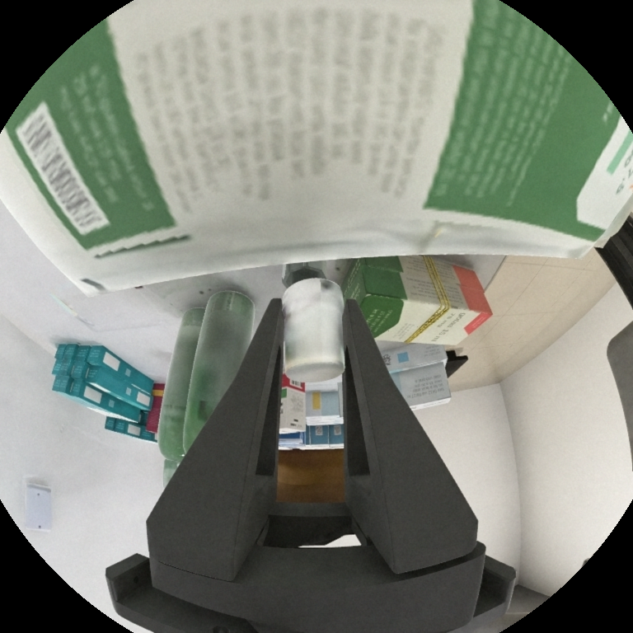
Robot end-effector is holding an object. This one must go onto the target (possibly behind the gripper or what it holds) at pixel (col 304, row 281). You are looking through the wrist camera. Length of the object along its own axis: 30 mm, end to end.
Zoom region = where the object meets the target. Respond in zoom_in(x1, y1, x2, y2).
zoom_in(200, 220, 370, 390)
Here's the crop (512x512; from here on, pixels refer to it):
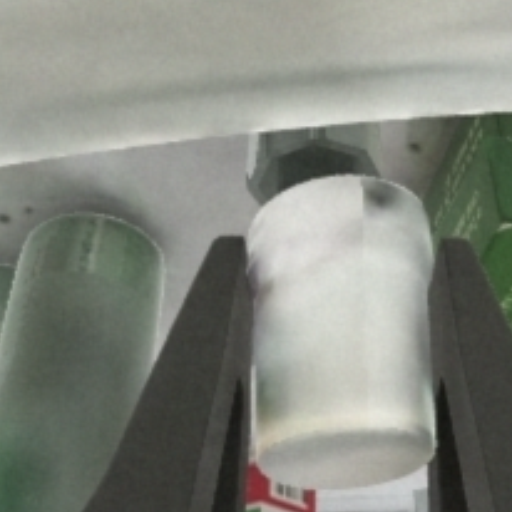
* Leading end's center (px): (337, 230)
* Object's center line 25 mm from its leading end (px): (343, 421)
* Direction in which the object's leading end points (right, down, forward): [-0.03, -0.83, 0.56]
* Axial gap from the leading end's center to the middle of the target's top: 7.1 mm
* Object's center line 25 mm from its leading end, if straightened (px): (342, 422)
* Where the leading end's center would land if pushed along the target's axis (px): (336, 186)
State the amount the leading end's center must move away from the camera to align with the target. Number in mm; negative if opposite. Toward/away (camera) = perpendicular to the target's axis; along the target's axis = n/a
-0.1
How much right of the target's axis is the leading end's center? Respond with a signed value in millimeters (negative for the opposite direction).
+2.7
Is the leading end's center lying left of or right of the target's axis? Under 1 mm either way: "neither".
Right
